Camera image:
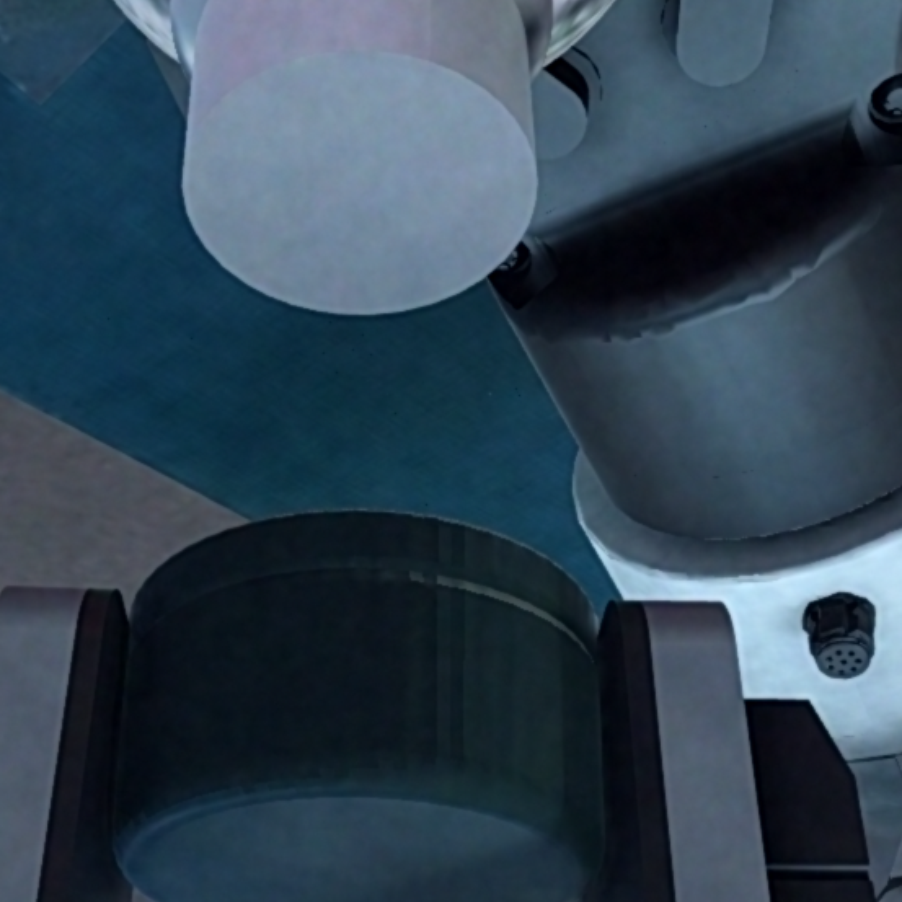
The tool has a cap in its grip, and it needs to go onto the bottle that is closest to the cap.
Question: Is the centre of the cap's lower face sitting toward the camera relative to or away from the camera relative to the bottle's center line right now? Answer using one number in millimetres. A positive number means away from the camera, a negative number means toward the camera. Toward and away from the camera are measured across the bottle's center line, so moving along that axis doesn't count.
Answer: 7
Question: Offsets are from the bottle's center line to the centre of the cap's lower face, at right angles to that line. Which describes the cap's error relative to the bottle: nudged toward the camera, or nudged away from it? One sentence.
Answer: It's nudged away from the camera.
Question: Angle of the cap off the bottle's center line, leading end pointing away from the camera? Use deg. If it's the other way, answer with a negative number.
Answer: 0
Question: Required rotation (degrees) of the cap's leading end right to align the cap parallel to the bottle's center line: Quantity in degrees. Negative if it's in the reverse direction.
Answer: -1
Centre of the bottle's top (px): [359, 196]
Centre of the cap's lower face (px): [363, 634]
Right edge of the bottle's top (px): [537, 198]
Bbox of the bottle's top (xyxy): [183, 53, 535, 314]
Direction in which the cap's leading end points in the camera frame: [0.02, -0.85, 0.52]
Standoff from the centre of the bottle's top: 34 mm
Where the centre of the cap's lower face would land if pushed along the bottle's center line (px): [365, 258]
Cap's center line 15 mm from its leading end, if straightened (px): [361, 841]
